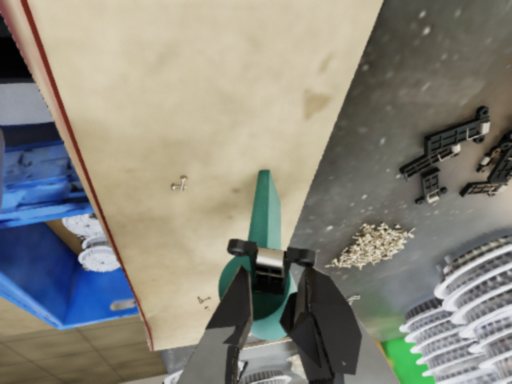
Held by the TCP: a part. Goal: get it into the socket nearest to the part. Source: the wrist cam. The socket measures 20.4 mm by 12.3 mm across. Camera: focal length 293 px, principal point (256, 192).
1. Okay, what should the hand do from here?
Tilt the part's back end 13.0 deg to the left and 9.0 deg toward the top of the picture, pivoting on its leading end. Turn it 5.6 deg anticlockwise, as seen from its back end. Move the part 10.1 mm to the left and 6.5 mm toward the top of the picture. Then slide it straight in.
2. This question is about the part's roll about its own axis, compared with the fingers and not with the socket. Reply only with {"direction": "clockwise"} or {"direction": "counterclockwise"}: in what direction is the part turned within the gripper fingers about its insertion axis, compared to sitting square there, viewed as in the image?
{"direction": "clockwise"}
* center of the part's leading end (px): (269, 286)
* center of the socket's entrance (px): (253, 281)
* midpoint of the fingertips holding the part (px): (269, 268)
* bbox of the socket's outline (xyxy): [233, 270, 273, 293]
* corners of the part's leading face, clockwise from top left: (255, 276), (285, 281), (283, 296), (252, 291)
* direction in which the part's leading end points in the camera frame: [0.03, 0.50, 0.87]
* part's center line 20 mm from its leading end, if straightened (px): (258, 269)
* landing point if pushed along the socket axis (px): (272, 292)
